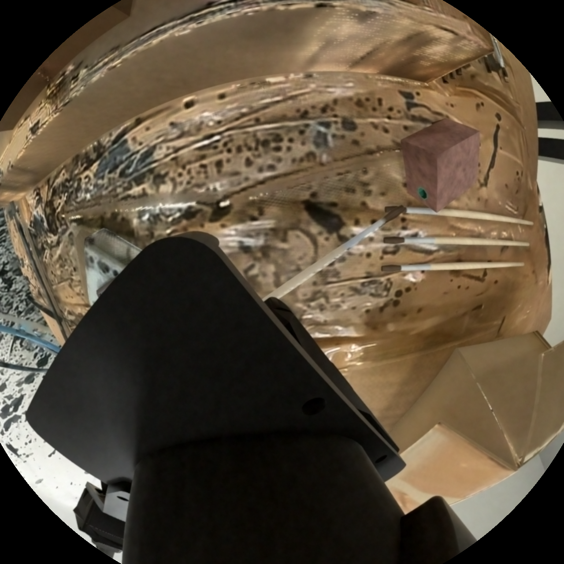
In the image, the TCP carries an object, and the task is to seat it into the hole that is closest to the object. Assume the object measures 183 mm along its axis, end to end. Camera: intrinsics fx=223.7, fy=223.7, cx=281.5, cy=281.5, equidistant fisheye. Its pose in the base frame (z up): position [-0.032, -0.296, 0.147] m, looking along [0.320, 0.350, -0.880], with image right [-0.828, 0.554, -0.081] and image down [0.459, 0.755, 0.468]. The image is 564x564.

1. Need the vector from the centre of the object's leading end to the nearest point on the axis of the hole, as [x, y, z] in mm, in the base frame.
[-1.7, -3.6, 8.0]
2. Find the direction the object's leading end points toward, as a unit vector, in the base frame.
[-0.97, -0.01, -0.22]
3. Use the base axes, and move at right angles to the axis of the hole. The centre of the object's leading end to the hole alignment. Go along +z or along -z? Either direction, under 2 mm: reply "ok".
+z
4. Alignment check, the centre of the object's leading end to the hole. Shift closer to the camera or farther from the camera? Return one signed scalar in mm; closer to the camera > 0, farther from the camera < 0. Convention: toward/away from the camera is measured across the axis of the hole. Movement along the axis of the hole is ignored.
8.9
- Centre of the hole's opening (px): (422, 193)
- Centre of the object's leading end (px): (402, 207)
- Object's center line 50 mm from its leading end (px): (337, 253)
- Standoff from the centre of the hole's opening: 12.7 mm
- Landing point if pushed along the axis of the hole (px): (416, 198)
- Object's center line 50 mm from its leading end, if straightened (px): (336, 251)
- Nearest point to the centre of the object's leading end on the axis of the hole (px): (408, 203)
